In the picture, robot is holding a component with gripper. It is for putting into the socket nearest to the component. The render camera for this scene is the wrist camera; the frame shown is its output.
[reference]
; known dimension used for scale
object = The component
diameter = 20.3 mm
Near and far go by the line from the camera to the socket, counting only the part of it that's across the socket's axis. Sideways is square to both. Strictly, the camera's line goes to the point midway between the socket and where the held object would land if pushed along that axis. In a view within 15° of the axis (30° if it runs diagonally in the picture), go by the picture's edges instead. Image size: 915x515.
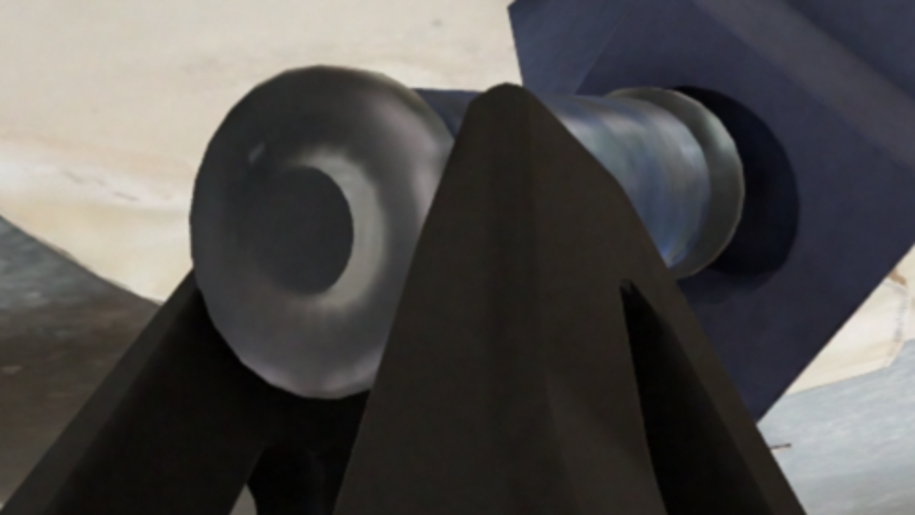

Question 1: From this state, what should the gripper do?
Swing the component's tail end 6° toward the bottom of the picture and 7° further from the camera, pivoting on its leading end. Shift the component 2.9 mm toward the bottom of the picture. Then guide it straight in.
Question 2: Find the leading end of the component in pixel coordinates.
(653, 183)
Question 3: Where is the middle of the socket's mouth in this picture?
(690, 195)
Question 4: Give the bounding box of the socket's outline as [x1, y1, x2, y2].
[592, 85, 799, 304]
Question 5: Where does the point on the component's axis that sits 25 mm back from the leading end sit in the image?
(547, 197)
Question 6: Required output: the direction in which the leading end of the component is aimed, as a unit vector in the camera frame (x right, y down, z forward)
[0.49, 0.07, 0.87]
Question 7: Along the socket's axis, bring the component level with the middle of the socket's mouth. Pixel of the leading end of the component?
(672, 174)
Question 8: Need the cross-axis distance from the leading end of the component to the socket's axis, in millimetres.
3.0
